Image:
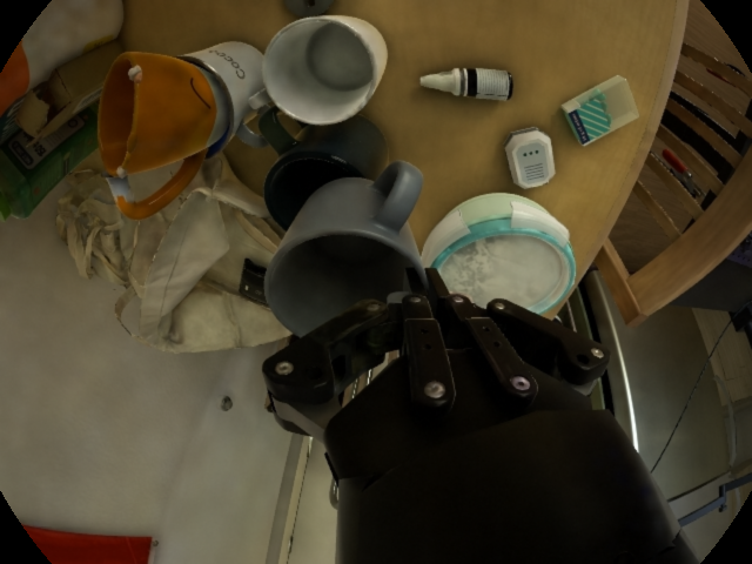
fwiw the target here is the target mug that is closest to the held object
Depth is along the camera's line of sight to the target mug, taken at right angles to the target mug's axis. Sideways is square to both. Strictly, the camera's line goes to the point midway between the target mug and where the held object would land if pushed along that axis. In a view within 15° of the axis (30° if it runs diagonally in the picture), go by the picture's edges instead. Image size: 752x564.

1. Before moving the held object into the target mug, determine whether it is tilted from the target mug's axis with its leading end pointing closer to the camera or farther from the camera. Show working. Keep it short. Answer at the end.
Leading end at (353,223)
50 mm back along its center line: (349,263)
If it were straight, that would be at (338,273)
The difference has a component of 11.9 px closer to the camera
At about 1.01 px/mm, that's 11.9 / 1.01 = 11.8 mm
Its tail end leans asin(11.8 / 50) = 14° that way, so its leading end points farther from the camera
So: farther
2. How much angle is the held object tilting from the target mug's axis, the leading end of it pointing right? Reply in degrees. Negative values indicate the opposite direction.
-4
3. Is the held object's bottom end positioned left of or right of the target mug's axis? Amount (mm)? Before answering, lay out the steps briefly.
Leading end at (353,223), target mug at (316,205)
Gap along the axis ≈ 13.6 mm
Pushed straight in, it lands at (356,212)
Its miss has a component of 39.7 px right
Scale that way ≈ 1.26 px/mm
Offset = 39.7 / 1.26 = 31.5 mm
So: 31.5 mm right
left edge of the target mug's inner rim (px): (267,188)
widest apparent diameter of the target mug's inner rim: 105 px
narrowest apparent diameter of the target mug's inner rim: 81 px
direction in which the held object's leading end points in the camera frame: [-0.01, -0.65, 0.76]
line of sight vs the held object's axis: 30°
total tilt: 14°
